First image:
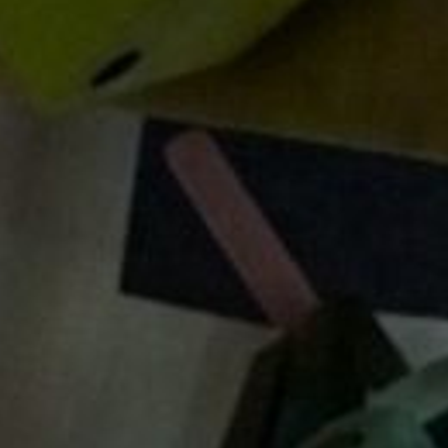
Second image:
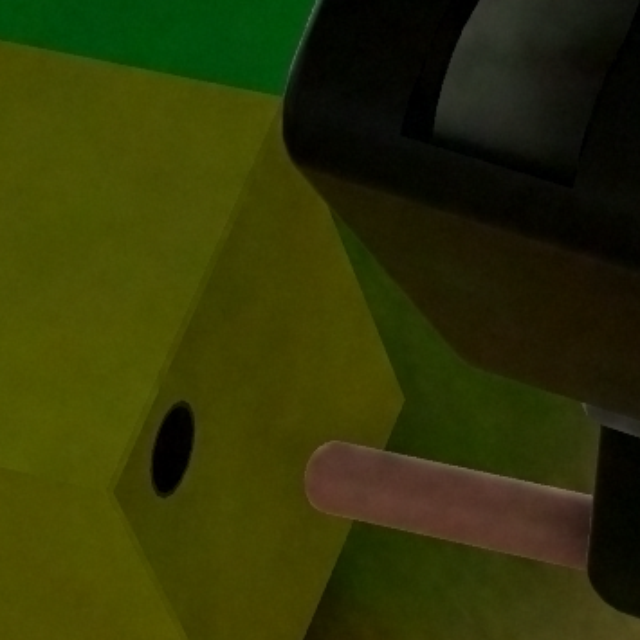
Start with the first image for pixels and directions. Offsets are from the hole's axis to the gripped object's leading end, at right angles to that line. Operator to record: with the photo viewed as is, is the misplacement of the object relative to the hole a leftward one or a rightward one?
Rightward
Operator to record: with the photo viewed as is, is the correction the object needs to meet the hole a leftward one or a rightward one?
Leftward
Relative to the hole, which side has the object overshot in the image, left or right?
Right
